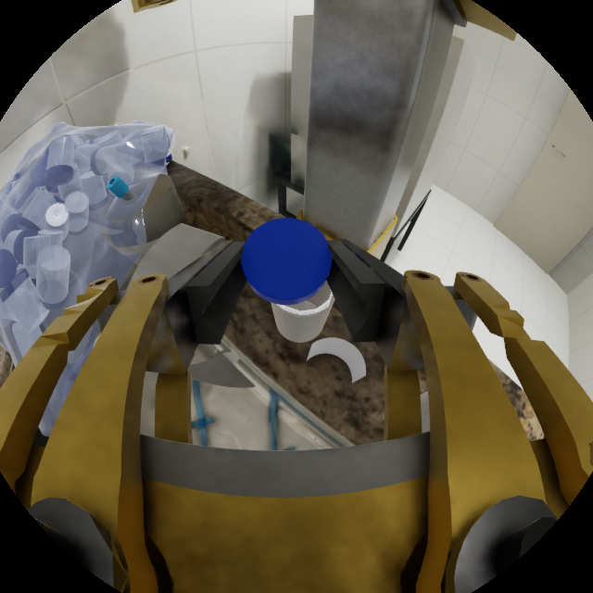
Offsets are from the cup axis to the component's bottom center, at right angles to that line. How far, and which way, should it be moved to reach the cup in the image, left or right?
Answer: 9.7 mm right

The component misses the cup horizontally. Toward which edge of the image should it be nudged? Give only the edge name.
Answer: right

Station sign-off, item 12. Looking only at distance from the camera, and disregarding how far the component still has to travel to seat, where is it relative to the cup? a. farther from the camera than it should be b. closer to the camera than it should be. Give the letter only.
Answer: b

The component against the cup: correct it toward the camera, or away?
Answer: away

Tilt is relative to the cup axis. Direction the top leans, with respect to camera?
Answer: Toward the camera.

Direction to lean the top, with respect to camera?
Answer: Away from the camera.
